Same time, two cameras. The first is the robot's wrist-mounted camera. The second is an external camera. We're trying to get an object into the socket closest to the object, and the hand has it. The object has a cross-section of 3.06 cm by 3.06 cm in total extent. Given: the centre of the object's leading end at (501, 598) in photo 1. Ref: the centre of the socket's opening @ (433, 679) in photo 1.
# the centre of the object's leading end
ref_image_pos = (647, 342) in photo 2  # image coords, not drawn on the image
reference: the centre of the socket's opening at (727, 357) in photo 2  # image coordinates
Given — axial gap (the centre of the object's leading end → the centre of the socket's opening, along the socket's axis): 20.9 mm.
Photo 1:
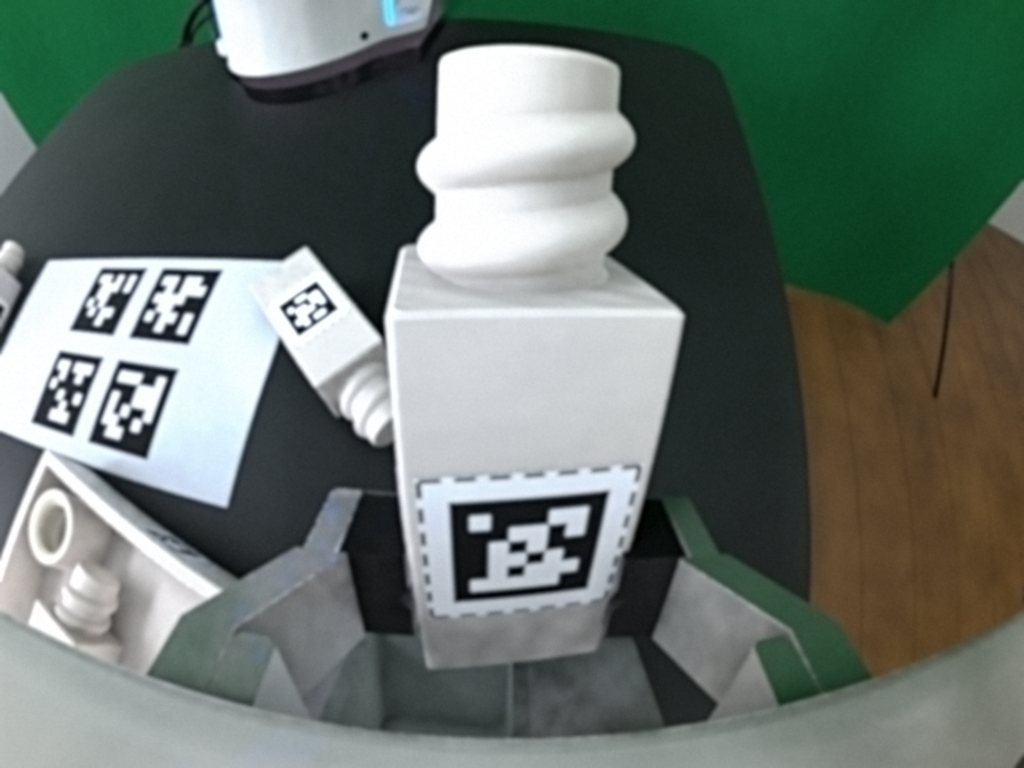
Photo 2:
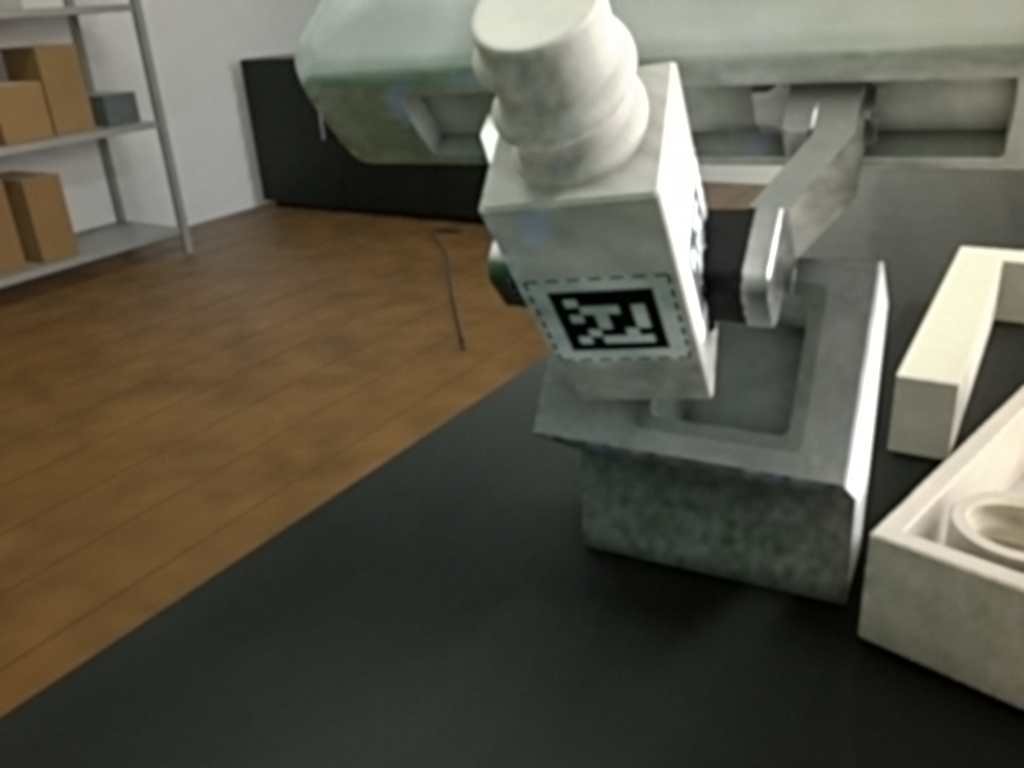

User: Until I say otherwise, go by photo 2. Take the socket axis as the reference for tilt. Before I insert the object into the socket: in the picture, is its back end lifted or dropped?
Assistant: Lifted
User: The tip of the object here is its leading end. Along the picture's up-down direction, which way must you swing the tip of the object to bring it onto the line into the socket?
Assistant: Upward
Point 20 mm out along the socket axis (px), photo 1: (431, 604)
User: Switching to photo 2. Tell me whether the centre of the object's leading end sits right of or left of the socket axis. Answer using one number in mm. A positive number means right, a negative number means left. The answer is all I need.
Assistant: -13.6
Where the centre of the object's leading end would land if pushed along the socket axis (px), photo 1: (497, 676)
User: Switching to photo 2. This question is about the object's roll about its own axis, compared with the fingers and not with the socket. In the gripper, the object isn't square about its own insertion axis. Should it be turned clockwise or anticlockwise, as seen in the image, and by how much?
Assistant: clockwise, 8°
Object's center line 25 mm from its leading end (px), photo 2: (624, 272)
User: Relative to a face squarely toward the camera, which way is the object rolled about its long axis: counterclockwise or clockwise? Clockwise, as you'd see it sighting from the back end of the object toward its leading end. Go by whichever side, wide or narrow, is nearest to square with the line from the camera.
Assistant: Clockwise
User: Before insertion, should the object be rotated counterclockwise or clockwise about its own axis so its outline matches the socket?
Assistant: Clockwise
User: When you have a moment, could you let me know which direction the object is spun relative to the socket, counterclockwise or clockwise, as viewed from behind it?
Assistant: Counterclockwise
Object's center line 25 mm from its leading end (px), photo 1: (506, 504)
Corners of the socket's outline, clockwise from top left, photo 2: (672, 285), (811, 296), (787, 436), (648, 415)
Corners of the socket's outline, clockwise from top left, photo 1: (374, 627), (511, 639), (512, 742), (335, 722)
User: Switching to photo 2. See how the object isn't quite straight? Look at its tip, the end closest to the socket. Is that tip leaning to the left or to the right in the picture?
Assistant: Left
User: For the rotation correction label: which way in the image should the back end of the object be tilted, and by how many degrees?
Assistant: Left, 5°
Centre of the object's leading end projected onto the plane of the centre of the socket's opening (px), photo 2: (671, 361)
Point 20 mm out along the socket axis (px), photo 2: (710, 338)
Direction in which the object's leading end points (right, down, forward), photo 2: [0.31, 0.51, 0.80]
